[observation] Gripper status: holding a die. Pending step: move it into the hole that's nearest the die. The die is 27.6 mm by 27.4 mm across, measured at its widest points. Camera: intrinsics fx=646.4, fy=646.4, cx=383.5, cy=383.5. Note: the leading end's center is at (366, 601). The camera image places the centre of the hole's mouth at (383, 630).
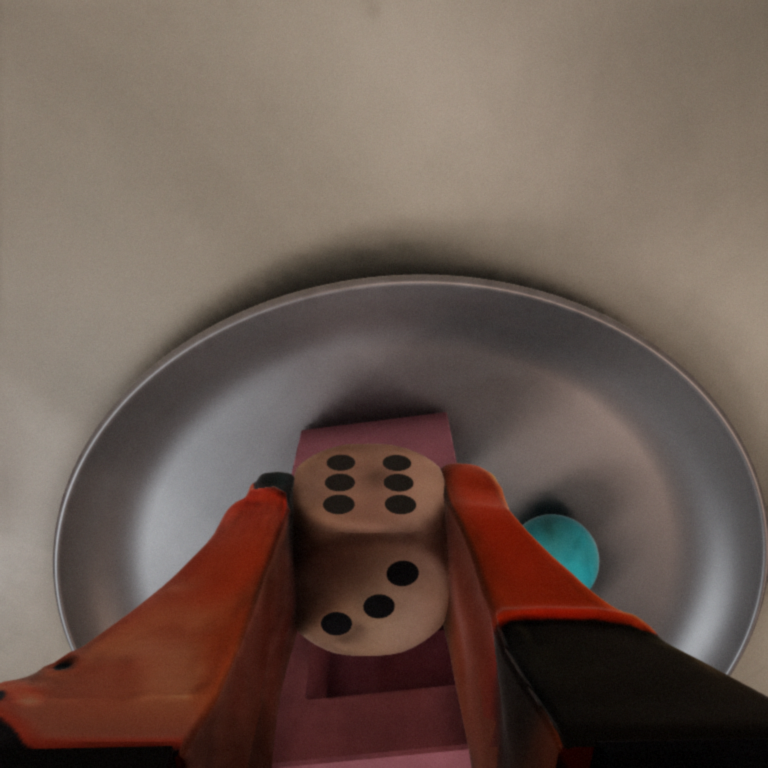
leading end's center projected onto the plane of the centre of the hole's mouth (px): (375, 643)
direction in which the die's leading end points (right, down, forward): [-0.03, 0.89, 0.45]
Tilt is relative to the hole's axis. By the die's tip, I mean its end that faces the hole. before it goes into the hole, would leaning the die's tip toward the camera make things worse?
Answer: no
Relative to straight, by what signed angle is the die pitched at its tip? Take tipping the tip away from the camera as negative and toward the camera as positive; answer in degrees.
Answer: -3°
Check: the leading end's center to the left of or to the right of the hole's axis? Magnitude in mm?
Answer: left, 2.2 mm
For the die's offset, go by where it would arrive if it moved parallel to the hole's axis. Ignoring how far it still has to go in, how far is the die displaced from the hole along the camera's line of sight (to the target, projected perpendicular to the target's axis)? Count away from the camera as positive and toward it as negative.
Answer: -2.8 mm
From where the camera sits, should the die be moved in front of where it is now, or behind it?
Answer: behind
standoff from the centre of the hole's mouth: 11.5 mm
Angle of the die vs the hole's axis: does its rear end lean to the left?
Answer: no
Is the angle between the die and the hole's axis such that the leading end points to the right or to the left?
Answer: left
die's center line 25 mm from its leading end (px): (368, 499)
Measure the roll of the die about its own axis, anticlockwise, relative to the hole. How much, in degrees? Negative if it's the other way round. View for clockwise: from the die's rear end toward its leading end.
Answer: 1
